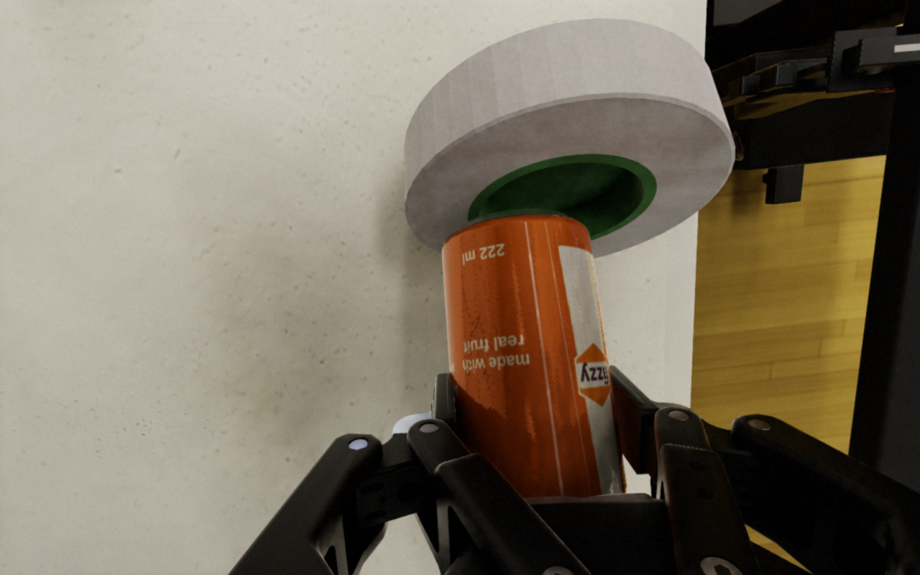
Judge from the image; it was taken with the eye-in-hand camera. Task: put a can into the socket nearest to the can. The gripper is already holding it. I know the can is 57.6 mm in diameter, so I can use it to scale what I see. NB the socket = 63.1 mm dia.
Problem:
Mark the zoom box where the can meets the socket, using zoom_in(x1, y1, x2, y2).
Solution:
zoom_in(320, 50, 830, 560)
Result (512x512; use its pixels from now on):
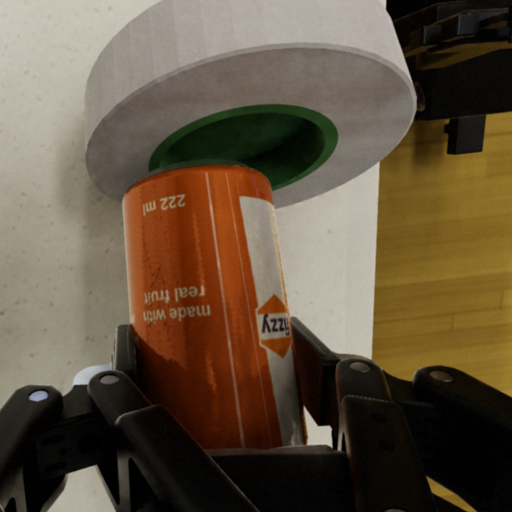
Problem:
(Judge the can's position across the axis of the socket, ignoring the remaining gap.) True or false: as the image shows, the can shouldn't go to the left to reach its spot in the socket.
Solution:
True
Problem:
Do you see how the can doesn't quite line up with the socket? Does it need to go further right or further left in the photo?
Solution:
It needs to go further right.
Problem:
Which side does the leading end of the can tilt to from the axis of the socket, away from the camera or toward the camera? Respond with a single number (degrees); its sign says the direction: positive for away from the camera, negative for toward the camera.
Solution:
-7
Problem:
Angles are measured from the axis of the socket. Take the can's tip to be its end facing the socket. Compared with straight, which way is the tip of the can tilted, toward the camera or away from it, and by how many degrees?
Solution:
Toward the camera, 7°
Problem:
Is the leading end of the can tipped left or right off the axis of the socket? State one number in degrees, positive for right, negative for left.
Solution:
1
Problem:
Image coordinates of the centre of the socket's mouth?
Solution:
[239, 162]
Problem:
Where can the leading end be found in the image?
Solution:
[193, 181]
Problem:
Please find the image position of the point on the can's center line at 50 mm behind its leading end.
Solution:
[206, 308]
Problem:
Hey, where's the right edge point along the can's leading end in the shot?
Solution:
[255, 172]
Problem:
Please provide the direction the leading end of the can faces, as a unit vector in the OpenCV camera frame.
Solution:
[-0.07, -0.97, 0.21]
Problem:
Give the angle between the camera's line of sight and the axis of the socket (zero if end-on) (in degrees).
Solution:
62°
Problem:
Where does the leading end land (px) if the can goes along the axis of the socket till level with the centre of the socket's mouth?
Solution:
[192, 169]
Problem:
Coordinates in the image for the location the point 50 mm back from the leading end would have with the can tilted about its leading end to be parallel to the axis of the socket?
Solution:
[207, 307]
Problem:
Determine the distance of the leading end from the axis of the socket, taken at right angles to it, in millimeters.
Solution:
19 mm
